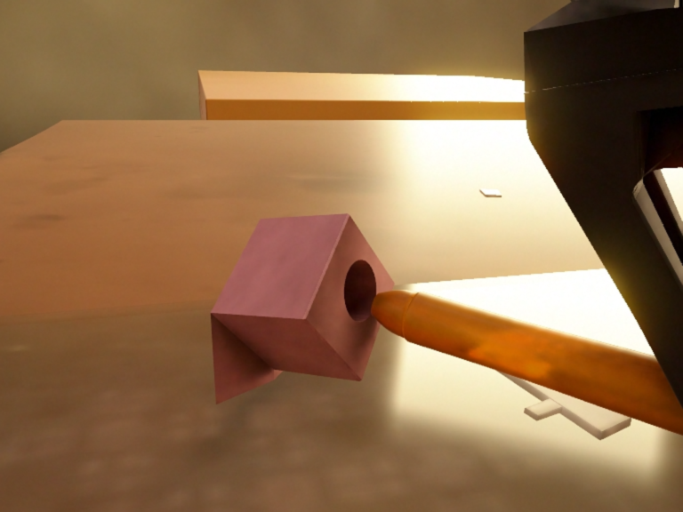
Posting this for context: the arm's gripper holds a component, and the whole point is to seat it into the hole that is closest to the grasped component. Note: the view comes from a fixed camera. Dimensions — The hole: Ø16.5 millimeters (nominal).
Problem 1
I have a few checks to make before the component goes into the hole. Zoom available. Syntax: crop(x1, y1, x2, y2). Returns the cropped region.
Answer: crop(300, 190, 560, 450)
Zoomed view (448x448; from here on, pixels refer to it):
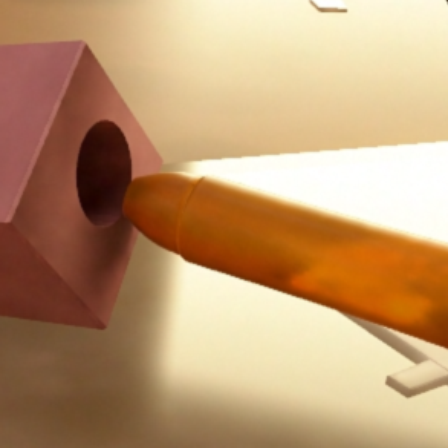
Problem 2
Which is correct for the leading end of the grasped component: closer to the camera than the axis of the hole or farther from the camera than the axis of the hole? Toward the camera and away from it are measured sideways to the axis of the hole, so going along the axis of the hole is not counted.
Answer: Farther
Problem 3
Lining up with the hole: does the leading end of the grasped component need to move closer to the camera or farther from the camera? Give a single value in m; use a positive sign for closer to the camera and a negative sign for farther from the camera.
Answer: 0.0058
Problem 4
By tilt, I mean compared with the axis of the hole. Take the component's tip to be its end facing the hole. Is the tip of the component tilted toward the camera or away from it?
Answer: toward
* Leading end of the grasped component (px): (131, 197)
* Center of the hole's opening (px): (105, 173)
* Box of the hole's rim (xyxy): [76, 120, 131, 227]
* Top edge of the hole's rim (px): (107, 119)
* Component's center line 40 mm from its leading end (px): (386, 276)
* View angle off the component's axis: 67°
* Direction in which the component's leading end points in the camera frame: [-0.85, -0.23, 0.47]
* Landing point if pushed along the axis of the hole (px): (123, 196)
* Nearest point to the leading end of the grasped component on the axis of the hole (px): (113, 174)
